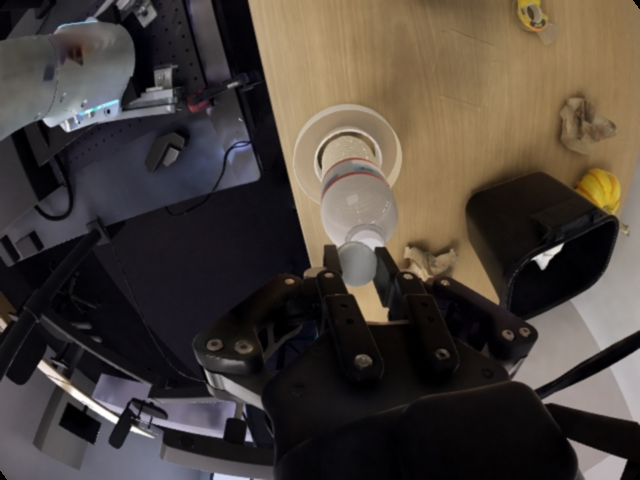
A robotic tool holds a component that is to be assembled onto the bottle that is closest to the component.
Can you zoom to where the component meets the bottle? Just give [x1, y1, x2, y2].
[310, 190, 420, 300]
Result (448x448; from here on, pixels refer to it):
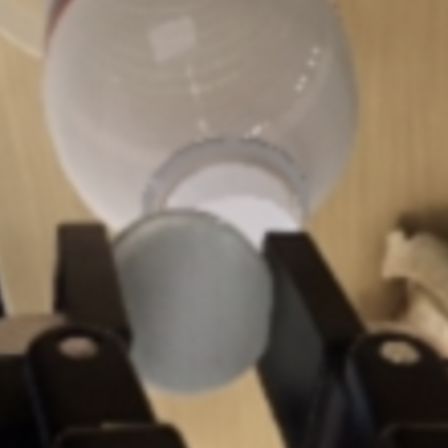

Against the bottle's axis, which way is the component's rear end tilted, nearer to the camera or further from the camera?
Nearer

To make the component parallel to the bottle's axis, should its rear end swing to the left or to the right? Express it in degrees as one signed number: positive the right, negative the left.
-9

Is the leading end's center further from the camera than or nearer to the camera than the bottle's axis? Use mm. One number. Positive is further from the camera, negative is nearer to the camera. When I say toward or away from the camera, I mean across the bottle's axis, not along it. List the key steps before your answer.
Leading end at [178, 296], bottle at [233, 251]
Gap along the axis ≈ 8.3 mm
Pushed straight on, it lands at [174, 263]
Its miss has a component of 2.2 px further from the camera
Scale that way ≈ 4.75 px/mm
Offset = 2.2 / 4.75 = 0.5 mm
So: 0.5

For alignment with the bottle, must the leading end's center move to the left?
No

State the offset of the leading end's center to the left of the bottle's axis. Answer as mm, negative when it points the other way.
9.9

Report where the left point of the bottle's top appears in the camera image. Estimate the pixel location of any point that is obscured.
[166, 262]

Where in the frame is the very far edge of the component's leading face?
[199, 379]

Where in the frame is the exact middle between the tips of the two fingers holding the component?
[180, 282]

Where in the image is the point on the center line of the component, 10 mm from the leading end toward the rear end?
[189, 307]

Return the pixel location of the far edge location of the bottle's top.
[240, 302]

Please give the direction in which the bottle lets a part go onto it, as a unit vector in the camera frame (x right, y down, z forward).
[0.02, -0.58, 0.81]

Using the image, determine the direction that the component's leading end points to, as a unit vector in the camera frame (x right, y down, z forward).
[-0.04, -0.08, 1.00]

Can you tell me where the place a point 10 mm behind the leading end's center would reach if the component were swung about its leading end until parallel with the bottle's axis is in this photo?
[183, 339]

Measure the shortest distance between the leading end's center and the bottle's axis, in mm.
9.9
